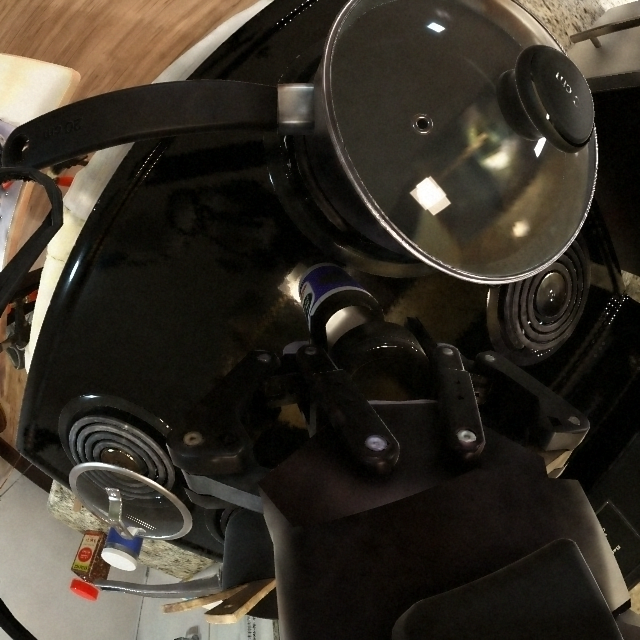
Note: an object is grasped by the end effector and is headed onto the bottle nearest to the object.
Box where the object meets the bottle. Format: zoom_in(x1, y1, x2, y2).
zoom_in(280, 260, 430, 410)
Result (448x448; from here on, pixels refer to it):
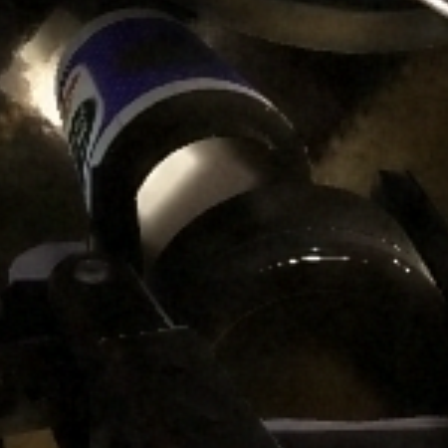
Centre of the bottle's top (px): (219, 223)
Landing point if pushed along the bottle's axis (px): (228, 222)
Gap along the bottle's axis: 34.0 mm
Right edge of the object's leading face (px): (417, 305)

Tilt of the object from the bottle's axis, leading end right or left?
Right

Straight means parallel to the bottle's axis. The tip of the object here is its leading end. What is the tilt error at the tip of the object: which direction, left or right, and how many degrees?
Right, 5.8°
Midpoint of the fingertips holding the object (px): (246, 213)
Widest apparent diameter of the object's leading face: 287 px
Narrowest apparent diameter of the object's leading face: 229 px
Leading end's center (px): (282, 309)

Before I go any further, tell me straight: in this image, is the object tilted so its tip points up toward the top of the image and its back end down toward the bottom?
Yes

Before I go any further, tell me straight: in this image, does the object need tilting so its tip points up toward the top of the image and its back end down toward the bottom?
No
